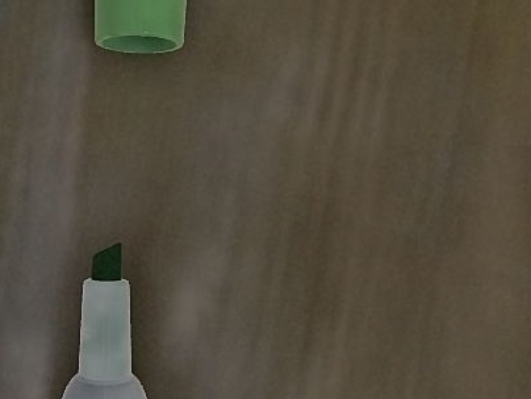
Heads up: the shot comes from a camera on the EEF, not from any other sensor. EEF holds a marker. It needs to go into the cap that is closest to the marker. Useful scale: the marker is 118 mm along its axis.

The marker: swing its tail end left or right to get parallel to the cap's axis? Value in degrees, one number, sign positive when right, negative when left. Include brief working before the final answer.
Leading end at [112, 242]
20 mm back along its center line: [110, 357]
If it were straight, that would be at [108, 354]
The difference has a component of 1.7 px right
At about 5.7 px/mm, that's 1.7 / 5.7 = 0.3 mm
Its tail end leans asin(0.3 / 20) = 1° that way, so its leading end points left
Answer: -1

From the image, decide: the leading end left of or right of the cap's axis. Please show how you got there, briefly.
Leading end at [112, 242], cap at [139, 44]
Gap along the axis ≈ 34.8 mm
Pushed straight in, it lands at [118, 37]
Its miss has a component of 21.2 px left
Scale that way ≈ 5.77 px/mm
Offset = 21.2 / 5.77 = 3.7 mm
Answer: left

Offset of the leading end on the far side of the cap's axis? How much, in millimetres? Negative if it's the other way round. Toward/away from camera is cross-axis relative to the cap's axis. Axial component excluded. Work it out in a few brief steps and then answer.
Leading end at [112, 242], cap at [139, 44]
Gap along the axis ≈ 34.8 mm
Pushed straight in, it lands at [118, 37]
Its miss has a component of 6.0 px toward the camera
Scale that way ≈ 1.3 px/mm
Offset = 6.0 / 1.3 = 4.6 mm
Answer: -4.6

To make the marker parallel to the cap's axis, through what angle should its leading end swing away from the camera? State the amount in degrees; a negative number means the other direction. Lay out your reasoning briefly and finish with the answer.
Leading end at [112, 242]
20 mm back along its center line: [110, 357]
If it were straight, that would be at [108, 354]
The difference has a component of 2.5 px toward the camera
At about 1.87 px/mm, that's 2.5 / 1.87 = 1.3 mm
Its tail end leans asin(1.3 / 20) = 4° that way, so its leading end points away from the camera
Answer: -4

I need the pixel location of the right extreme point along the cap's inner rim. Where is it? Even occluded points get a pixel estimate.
[177, 45]

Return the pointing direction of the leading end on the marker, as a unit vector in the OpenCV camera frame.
[0.02, -1.00, -0.01]
